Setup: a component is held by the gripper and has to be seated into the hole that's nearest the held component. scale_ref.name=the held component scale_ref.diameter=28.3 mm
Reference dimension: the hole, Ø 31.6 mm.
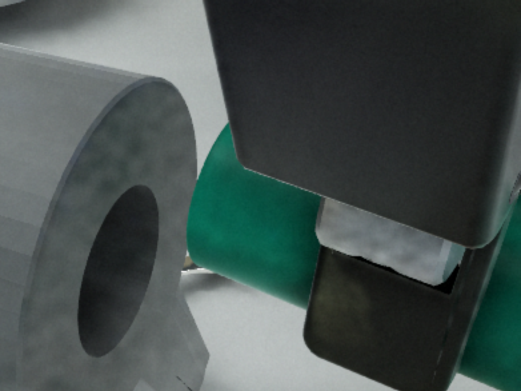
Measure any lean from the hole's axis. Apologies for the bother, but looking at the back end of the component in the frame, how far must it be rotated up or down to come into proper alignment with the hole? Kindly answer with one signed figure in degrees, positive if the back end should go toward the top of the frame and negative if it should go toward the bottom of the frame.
+6°
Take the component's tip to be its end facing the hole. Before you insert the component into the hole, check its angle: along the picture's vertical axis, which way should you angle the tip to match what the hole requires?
Down
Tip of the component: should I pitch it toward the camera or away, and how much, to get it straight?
Toward, 3°
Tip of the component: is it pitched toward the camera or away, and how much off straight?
Away, 3°
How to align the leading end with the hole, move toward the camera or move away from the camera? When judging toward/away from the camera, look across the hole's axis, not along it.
away
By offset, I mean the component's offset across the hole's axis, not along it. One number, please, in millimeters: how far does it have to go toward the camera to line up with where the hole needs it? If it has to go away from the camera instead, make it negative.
-4.2 mm
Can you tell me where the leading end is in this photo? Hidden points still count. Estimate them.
(228, 185)
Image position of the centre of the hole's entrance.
(120, 272)
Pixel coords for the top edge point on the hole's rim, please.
(144, 185)
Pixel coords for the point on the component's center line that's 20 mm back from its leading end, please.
(340, 226)
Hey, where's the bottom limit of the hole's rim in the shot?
(97, 357)
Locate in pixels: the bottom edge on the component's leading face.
(196, 265)
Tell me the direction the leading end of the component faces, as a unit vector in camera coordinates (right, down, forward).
[-0.83, -0.38, 0.41]
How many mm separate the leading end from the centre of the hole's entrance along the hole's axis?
16.0 mm
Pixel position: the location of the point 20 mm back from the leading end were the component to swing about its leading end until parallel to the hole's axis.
(346, 215)
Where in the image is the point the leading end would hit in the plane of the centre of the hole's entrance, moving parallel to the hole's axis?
(141, 163)
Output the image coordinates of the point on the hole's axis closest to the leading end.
(203, 297)
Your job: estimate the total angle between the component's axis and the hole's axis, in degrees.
7
